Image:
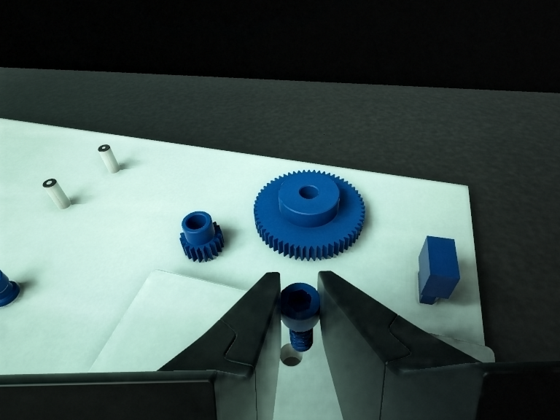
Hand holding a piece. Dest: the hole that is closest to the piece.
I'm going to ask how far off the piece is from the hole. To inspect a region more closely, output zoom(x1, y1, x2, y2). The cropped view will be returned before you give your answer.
zoom(220, 290, 350, 420)
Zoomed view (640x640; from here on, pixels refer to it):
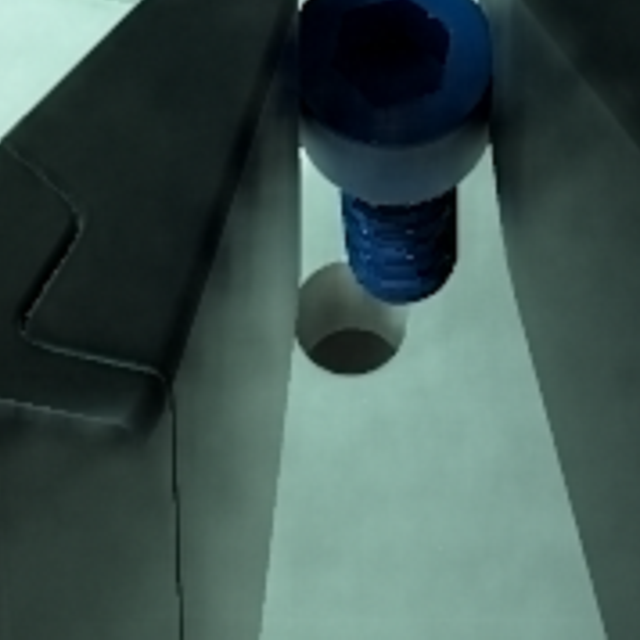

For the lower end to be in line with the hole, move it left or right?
left

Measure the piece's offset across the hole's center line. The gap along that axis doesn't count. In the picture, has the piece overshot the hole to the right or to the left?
It has overshot to the right.

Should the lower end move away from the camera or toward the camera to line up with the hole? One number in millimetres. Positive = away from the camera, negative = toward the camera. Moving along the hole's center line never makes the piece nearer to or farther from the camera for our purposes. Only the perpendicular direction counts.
2.9

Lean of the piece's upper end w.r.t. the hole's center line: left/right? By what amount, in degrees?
1.3 deg left
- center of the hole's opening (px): (350, 315)
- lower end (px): (401, 248)
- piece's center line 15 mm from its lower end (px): (396, 149)
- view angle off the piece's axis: 23.5 deg
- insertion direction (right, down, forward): [0.04, 0.69, 0.72]
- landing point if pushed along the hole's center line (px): (401, 352)
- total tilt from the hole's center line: 1.3 deg
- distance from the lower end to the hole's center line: 4.9 mm
